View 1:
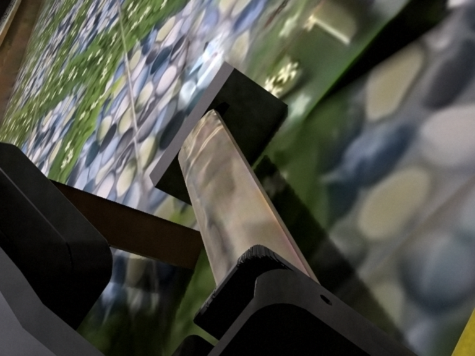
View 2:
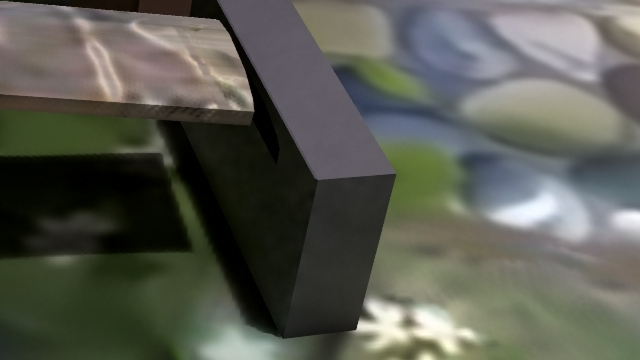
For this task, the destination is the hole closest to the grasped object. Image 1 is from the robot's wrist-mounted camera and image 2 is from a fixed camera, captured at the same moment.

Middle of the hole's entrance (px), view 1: [207, 128]
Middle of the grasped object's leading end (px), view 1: [195, 134]
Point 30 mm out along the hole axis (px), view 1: [219, 141]
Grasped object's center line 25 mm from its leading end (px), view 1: [200, 146]
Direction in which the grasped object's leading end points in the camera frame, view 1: [-0.21, -0.41, 0.89]
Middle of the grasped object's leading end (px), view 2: [233, 64]
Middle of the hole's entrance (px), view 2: [252, 99]
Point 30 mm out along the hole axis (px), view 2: [149, 105]
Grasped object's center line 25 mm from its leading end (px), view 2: [148, 58]
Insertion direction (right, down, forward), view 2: [0.92, -0.07, 0.37]
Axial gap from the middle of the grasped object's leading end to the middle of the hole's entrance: 4 mm
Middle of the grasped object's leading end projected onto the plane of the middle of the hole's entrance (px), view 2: [247, 64]
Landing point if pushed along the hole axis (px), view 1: [194, 132]
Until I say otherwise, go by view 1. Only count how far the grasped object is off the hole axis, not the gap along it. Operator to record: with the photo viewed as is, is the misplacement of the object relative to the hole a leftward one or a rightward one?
Leftward
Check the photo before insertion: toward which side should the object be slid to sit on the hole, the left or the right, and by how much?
The right, 10 mm
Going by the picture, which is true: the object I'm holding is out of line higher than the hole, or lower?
lower
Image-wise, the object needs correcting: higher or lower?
Higher
